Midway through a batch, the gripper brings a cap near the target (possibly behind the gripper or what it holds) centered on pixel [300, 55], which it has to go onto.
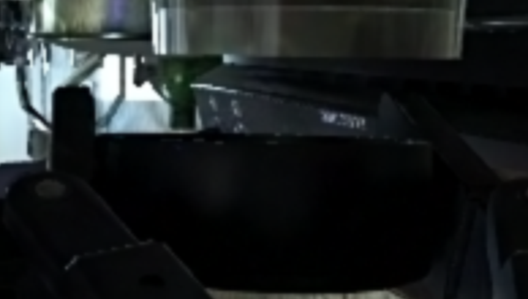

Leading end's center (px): (254, 137)
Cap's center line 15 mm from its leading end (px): (253, 228)
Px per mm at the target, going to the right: 6.3
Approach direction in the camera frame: [0.02, -1.00, -0.02]
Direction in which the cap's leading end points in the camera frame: [0.02, -1.00, 0.05]
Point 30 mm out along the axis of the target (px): (296, 236)
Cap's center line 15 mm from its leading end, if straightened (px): (252, 227)
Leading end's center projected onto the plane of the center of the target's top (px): (256, 54)
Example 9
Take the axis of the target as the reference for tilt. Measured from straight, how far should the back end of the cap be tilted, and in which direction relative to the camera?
4°, away from the camera
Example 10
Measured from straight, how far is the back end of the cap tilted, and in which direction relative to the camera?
4°, toward the camera
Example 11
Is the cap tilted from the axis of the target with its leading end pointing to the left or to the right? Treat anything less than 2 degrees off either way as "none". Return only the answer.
none
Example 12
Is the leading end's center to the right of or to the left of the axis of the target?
Left
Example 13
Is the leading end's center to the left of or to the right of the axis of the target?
Left
